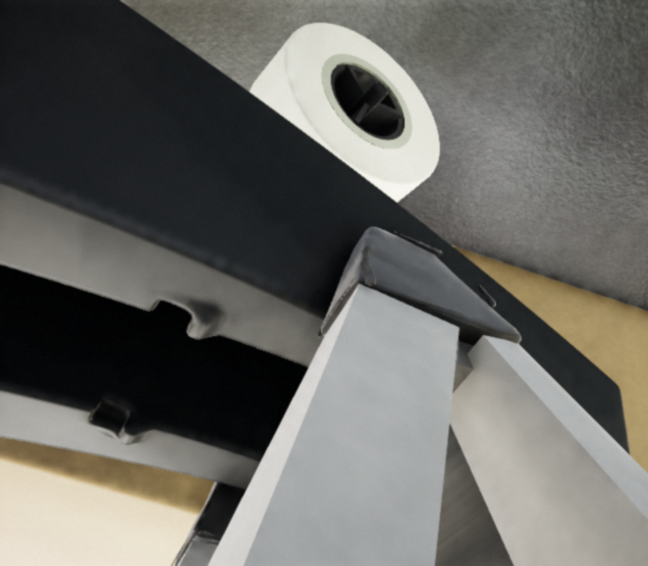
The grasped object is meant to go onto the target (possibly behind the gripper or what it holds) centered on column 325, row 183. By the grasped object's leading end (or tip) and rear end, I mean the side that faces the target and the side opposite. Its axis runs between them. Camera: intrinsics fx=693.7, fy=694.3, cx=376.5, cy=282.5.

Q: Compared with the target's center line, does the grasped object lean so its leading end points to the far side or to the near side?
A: far side

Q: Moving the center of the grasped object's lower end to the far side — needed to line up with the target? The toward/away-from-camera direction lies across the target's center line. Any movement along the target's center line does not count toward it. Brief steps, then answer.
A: Leading end at [291, 254], target at [325, 183]
Gap along the axis ≈ 32.4 mm
Pushed straight on, it lands at [326, 155]
Its miss has a component of 26.4 px to the near side
Scale that way ≈ 3.13 px/mm
Offset = 26.4 / 3.13 = 8.4 mm
=> yes

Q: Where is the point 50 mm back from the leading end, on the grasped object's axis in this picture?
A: [206, 441]

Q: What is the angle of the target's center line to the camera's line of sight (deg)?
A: 43°

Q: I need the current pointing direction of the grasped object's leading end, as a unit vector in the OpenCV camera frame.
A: [0.15, -0.58, 0.80]

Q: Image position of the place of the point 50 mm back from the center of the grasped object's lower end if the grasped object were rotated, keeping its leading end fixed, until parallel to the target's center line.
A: [210, 481]
